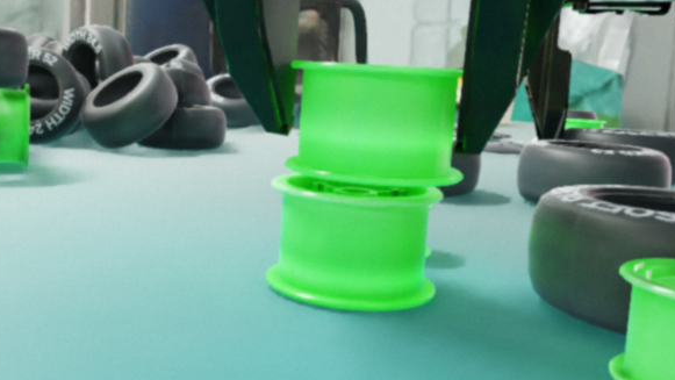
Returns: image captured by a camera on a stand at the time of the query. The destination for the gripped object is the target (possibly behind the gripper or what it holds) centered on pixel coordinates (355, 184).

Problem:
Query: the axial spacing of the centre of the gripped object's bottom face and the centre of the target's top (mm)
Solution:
3.1 mm
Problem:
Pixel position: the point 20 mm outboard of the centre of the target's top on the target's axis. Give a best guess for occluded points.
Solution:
(362, 84)
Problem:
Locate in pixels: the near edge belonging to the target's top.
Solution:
(353, 197)
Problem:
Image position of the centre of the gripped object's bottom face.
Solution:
(371, 172)
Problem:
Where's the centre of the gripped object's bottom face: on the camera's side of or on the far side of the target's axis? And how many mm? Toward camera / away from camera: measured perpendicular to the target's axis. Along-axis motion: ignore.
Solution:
camera's side, 3.5 mm
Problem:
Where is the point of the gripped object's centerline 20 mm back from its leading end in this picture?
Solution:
(379, 68)
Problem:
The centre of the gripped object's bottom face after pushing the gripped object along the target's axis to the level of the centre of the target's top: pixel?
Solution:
(370, 188)
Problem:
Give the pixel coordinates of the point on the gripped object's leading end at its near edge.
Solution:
(371, 185)
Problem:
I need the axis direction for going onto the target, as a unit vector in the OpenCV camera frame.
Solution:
[-0.05, 0.99, 0.11]
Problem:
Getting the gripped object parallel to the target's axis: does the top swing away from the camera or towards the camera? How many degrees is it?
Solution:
away, 0.7°
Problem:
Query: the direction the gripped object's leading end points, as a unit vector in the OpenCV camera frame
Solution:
[-0.05, 0.99, 0.13]
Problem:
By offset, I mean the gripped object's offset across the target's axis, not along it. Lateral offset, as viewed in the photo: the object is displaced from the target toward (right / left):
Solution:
Right
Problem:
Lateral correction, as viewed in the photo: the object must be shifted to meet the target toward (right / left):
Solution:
Left
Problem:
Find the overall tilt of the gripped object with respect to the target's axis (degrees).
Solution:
0.7°
